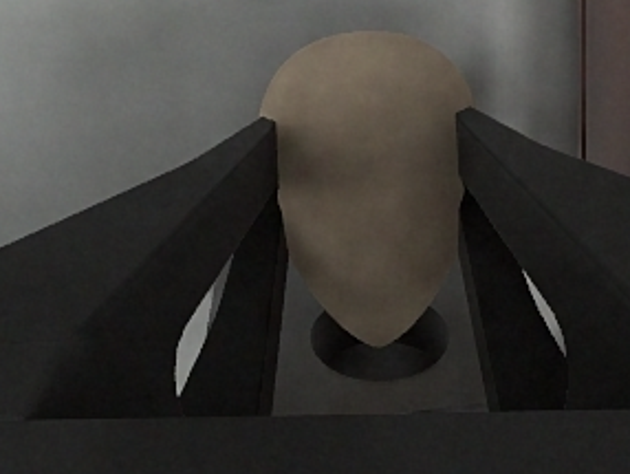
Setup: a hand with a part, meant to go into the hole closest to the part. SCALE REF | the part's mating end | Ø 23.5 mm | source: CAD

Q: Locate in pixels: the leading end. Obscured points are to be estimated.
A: [378, 346]

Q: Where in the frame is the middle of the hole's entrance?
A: [379, 332]

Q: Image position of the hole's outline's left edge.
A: [310, 333]

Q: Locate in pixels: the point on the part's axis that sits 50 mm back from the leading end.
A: [364, 70]

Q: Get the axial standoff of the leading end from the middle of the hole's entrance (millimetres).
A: 1.1 mm

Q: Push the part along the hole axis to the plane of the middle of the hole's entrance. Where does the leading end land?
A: [378, 351]

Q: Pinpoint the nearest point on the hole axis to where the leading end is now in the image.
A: [378, 327]

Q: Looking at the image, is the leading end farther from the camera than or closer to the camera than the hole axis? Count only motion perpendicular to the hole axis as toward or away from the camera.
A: closer

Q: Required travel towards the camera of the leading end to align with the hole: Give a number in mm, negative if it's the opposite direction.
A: -5.6

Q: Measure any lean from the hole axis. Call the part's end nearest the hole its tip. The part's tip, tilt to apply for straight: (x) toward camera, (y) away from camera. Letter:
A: y

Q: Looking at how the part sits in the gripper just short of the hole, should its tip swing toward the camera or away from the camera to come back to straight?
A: Its tip should swing 10.8° away from the camera.

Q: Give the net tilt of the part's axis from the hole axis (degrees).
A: 10.8 degrees
